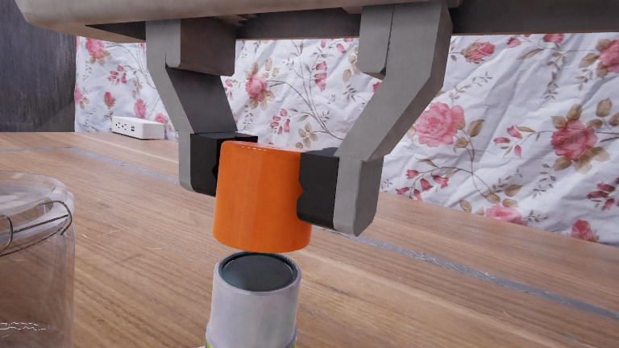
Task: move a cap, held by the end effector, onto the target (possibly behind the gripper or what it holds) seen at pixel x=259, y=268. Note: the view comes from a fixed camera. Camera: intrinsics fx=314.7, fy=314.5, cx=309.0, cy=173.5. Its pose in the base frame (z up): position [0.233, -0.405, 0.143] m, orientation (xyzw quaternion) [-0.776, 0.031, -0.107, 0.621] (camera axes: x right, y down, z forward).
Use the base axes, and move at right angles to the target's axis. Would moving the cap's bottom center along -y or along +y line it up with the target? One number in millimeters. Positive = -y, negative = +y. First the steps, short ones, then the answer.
Move right ≈ 0.1 mm, along [1.00, -0.08, 0.00]
Move to the far side ≈ 0.1 mm, along [0.08, 1.00, 0.00]
y: 0.1 × -0.08 + 0.1 × 1.0 = 0.1 mm
Answer: -0.1

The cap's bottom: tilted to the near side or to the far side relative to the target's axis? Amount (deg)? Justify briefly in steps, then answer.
If it were straight, the cap would be seen about 66° from end-on
It's seen about 72° from end-on
Its upper end leans 72 - 66 = 6° to the far side, so its bottom points to the near side
Answer: near side, 6°

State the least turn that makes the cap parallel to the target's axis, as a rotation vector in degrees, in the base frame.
[5, -1, 0]

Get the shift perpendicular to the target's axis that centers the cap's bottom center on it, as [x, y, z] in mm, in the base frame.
[0.1, 0.1, 0.0]

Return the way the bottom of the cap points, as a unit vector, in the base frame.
[-0.02, -0.09, -1.00]
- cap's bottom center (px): (262, 234)
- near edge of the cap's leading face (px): (260, 252)
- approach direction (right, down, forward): [-0.13, 0.97, 0.21]
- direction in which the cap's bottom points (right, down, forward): [-0.13, 0.98, 0.12]
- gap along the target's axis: 10.4 mm
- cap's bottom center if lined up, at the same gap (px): (262, 234)
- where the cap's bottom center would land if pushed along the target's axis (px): (258, 268)
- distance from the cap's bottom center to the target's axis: 0.1 mm
